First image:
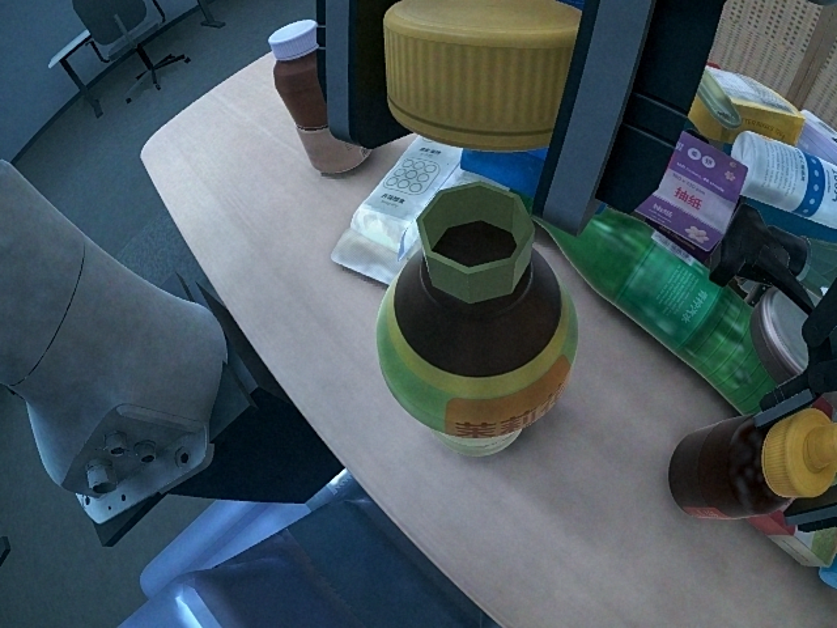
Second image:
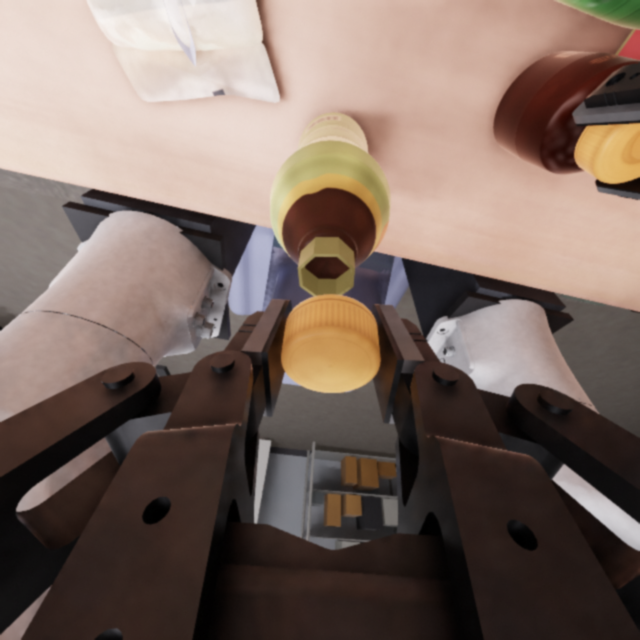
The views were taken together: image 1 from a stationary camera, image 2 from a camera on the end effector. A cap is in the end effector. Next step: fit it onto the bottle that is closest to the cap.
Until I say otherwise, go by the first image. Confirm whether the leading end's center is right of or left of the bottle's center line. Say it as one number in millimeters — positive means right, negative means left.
3.4

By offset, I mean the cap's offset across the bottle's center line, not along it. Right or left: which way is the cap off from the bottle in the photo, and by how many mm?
Right, 3.4 mm

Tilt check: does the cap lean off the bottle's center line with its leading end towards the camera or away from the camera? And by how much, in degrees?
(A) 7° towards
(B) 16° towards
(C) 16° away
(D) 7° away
A

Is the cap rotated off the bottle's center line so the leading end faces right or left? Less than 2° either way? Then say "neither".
Left

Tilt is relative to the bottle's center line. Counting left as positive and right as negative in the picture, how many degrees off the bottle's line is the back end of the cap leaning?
-4°

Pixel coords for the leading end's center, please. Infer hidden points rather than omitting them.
(488, 101)

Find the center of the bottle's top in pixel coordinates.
(474, 222)

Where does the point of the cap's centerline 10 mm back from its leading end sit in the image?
(490, 45)

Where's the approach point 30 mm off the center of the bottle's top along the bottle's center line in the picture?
(467, 109)

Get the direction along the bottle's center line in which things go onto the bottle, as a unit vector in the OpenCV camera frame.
[0.14, 0.44, 0.89]

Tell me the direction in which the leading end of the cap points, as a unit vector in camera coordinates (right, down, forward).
[0.07, 0.54, 0.84]

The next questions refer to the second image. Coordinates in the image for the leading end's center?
(330, 329)

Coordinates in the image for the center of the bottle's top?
(326, 277)

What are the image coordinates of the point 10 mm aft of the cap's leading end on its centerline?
(330, 351)

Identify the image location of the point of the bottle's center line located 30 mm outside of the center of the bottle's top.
(322, 330)

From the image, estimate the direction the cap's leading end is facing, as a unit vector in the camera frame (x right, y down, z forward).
[0.05, -0.65, 0.76]

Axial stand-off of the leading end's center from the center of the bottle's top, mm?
31.2 mm

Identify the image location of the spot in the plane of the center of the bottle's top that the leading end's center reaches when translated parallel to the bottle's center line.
(332, 274)

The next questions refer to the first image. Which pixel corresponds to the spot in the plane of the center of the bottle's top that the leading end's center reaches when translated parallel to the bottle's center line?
(490, 222)

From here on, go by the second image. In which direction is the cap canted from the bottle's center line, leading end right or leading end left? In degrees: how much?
0°

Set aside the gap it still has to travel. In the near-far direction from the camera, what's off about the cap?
It's too near the camera.

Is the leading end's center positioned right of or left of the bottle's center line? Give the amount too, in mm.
2.8 mm right
